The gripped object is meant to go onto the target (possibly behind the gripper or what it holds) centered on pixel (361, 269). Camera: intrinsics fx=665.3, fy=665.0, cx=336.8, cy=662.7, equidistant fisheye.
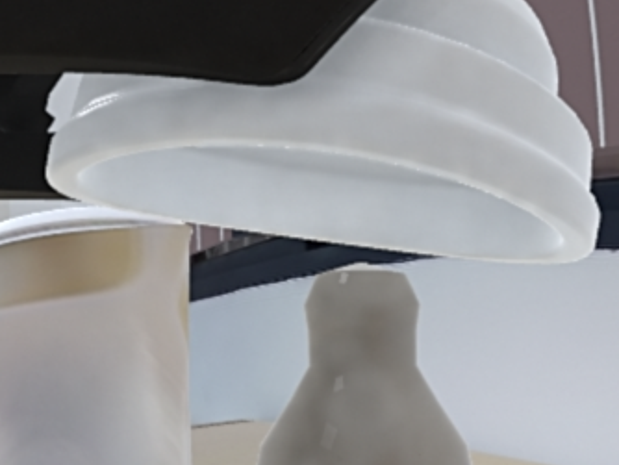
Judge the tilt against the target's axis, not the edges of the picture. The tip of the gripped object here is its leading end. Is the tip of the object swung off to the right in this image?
No.

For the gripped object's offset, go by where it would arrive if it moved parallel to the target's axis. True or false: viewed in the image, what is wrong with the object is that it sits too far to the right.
False

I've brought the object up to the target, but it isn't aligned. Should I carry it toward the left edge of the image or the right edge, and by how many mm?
The right edge, 4.0 mm

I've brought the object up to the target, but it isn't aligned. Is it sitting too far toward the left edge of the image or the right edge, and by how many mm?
The left edge, 4.0 mm

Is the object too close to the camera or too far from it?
Too close

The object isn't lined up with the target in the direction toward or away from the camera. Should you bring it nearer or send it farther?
Farther

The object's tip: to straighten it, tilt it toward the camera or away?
Toward, by 3°.
